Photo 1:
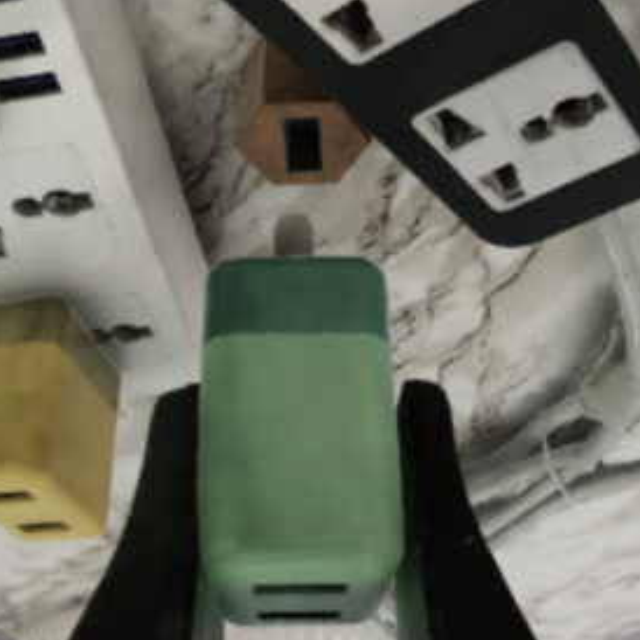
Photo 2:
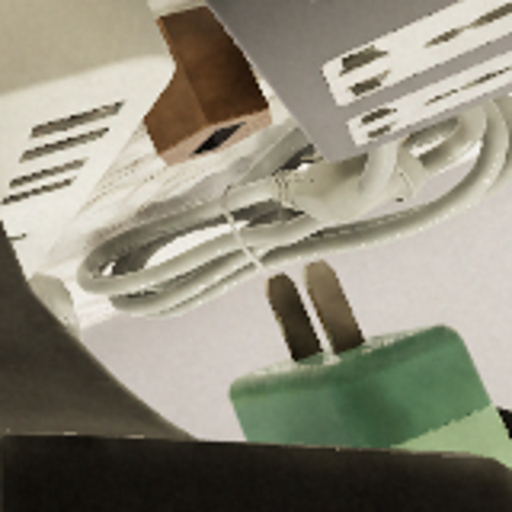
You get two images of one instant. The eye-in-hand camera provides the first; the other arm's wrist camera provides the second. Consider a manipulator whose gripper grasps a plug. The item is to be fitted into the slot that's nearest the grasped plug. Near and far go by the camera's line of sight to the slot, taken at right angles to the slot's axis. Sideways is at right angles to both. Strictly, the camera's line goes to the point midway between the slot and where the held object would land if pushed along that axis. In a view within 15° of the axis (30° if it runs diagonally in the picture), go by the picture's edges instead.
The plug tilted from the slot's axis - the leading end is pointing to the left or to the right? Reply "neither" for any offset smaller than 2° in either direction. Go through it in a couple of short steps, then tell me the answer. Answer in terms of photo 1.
Leading end at (293, 237)
50 mm back along its center line: (298, 522)
If it were straight, that would be at (292, 514)
The difference has a component of 6.0 px to the right
At about 6.94 px/mm, that's 6.0 / 6.94 = 0.9 mm
Its rear end leans asin(0.9 / 50) = 1° that way, so its leading end points to the left
Final answer: neither
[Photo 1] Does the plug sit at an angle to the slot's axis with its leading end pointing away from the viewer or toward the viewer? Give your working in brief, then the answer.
If it were straight, the plug would be seen about 51° from end-on
It's seen about 55° from end-on
Its rear end leans 55 - 51 = 4° away from the viewer, so its leading end points toward the viewer
Final answer: Toward
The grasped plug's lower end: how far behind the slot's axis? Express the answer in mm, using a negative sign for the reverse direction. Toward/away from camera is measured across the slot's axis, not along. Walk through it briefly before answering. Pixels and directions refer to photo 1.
Photo 1: leading end at (293, 237), slot at (302, 145)
Photo 2: leading end at (292, 268), slot at (216, 139)
Let g be the gap along the axis, d the offset away from photo 1's camera, and s the offset to the right in photo 1
s ≈ -1.7 mm
In photo 1 it looks 15.5 mm out along the axis: 0.72 g + 0.7 d = 15.5
In photo 2 it looks 27.3 mm out along the axis: 0.98 g + 0.18 d + 0.12 s = 27.3
Solving: g = 29.6 mm, d = -8.3 mm
Final answer: -8.3
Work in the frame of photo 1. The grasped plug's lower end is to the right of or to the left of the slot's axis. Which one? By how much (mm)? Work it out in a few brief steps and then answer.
Leading end at (293, 237), slot at (302, 145)
Gap along the axis ≈ 29.7 mm
Pushed straight in, it lands at (294, 116)
Its miss has a component of 8.8 px to the left
Scale that way ≈ 5.2 px/mm
Offset = 8.8 / 5.2 = 1.7 mm
Final answer: 1.7 mm left
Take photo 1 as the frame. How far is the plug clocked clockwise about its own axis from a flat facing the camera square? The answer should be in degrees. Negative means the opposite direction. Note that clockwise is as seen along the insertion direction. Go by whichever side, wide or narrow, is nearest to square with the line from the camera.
1
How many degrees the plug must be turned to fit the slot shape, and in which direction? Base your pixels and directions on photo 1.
4° counterclockwise
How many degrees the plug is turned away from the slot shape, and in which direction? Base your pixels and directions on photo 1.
4° clockwise
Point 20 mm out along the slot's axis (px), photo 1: (302, 223)
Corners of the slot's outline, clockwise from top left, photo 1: (282, 119), (318, 118), (322, 170), (287, 172)
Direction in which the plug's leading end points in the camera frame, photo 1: [-0.03, -0.90, 0.43]
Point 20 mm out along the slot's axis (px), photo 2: (257, 230)
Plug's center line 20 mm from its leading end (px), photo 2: (338, 374)
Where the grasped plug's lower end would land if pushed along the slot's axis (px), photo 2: (227, 125)
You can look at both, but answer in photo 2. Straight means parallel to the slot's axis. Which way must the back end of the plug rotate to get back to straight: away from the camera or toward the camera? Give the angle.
Toward the camera, 4°
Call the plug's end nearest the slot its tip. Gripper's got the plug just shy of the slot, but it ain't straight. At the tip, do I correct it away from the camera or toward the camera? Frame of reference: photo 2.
Away
